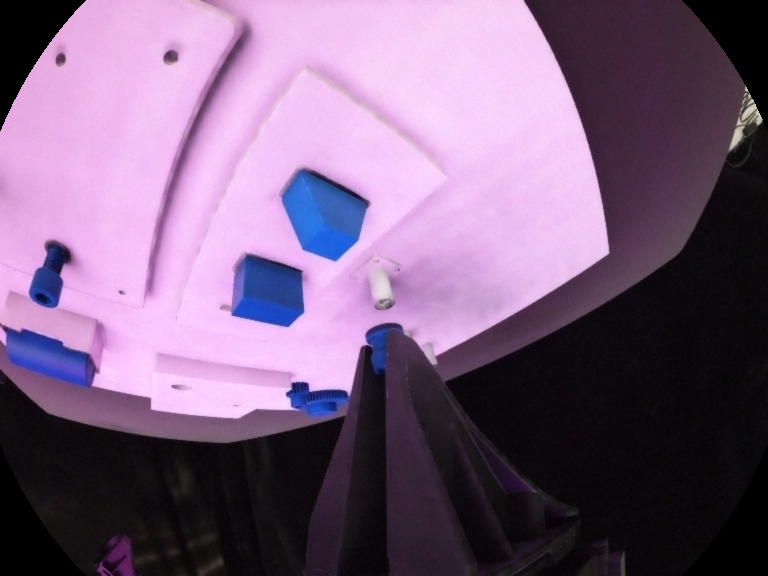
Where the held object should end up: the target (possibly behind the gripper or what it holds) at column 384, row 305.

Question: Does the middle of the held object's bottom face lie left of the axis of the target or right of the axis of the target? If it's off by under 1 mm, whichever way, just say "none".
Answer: left
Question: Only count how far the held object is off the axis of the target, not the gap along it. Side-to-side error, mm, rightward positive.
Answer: -3 mm
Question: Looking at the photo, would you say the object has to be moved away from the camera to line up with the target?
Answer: Yes
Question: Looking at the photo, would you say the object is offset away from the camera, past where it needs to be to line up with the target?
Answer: No
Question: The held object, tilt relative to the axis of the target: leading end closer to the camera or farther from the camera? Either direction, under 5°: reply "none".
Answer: none
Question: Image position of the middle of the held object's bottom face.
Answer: (383, 330)
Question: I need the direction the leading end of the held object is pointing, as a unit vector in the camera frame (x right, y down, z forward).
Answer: [-0.21, -0.84, 0.50]
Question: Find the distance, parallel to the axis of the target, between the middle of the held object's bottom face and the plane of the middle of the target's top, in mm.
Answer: 12 mm
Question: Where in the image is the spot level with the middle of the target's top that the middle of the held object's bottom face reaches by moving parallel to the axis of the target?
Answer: (377, 303)
